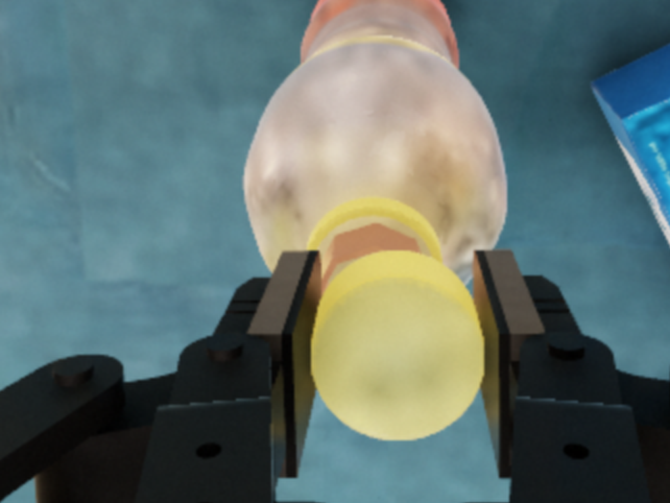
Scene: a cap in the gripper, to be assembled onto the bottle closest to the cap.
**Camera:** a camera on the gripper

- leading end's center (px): (396, 324)
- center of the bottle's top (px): (372, 299)
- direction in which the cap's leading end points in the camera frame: [0.01, -0.13, 0.99]
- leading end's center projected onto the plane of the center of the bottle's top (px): (395, 279)
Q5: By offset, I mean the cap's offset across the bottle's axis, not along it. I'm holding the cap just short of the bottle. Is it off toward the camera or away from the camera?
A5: It's off toward the camera.
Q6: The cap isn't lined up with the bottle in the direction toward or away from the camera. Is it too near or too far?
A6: Too near
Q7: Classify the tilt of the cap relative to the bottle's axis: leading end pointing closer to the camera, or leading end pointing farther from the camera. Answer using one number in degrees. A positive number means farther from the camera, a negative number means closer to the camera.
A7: 8
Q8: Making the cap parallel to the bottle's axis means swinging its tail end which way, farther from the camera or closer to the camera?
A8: farther
